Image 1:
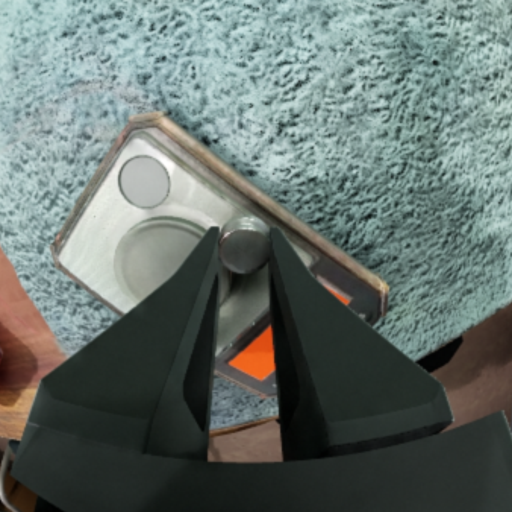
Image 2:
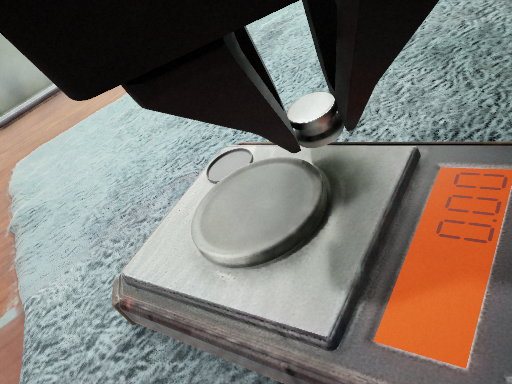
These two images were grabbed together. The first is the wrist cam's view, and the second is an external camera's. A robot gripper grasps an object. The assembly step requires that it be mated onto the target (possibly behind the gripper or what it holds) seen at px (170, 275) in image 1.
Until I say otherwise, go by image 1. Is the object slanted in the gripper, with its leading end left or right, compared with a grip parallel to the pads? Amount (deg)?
0°
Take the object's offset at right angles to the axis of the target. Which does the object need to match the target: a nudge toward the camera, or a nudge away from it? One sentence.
It needs a nudge away from the camera.
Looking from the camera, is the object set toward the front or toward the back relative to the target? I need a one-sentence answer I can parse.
It is set toward the front.
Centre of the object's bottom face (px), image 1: (244, 236)
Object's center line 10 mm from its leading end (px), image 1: (244, 250)
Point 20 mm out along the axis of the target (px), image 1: (157, 305)
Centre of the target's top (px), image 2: (254, 203)
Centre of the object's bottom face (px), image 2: (320, 132)
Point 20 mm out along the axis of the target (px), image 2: (227, 155)
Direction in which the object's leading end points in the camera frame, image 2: [0.39, 0.69, 0.62]
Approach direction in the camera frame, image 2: [0.39, 0.72, 0.58]
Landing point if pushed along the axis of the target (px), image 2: (323, 140)
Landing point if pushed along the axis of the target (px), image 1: (245, 232)
